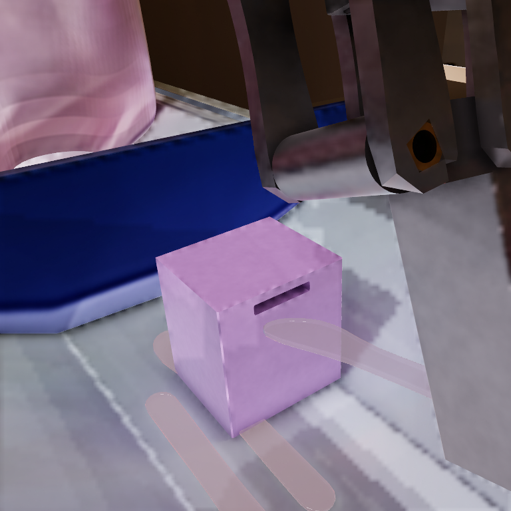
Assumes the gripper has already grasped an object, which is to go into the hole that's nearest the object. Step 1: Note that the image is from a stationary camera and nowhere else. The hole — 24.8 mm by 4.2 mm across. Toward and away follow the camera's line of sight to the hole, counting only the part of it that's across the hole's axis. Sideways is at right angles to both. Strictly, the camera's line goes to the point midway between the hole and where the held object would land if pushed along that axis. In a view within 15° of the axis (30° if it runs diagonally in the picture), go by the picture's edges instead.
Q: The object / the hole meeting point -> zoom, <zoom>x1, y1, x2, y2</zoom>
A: <zoom>160, 201, 470, 511</zoom>
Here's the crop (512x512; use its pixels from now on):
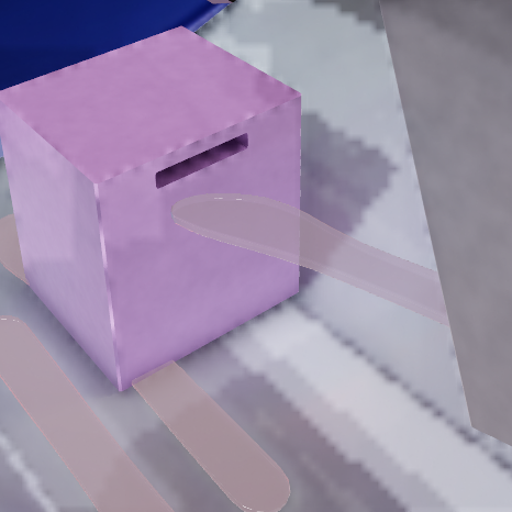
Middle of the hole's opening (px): (203, 160)
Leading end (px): (194, 198)
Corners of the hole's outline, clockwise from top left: (155, 173), (247, 132), (248, 148), (156, 189)
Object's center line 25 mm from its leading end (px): (262, 226)
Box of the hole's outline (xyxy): [155, 132, 248, 189]
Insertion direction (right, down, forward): [-0.56, -0.38, 0.74]
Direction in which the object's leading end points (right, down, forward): [-0.48, -0.10, 0.87]
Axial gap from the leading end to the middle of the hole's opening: 6 mm
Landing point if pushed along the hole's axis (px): (176, 185)
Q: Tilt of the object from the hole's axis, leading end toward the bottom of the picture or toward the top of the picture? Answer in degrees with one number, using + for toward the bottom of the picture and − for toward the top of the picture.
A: 9
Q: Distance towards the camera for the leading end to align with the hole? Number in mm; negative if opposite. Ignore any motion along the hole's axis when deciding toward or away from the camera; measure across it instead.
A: -2
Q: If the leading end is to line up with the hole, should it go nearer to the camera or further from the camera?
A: Further
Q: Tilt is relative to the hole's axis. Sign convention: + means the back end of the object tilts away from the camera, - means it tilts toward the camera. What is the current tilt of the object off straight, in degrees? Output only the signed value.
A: -16
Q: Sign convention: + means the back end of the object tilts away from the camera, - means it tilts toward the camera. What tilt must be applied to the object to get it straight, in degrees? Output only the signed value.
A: +16
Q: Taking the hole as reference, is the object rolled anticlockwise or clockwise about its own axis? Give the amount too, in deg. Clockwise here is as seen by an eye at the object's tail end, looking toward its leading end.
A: 12° clockwise
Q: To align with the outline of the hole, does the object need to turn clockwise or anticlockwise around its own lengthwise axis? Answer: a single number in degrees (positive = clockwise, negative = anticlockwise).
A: -12
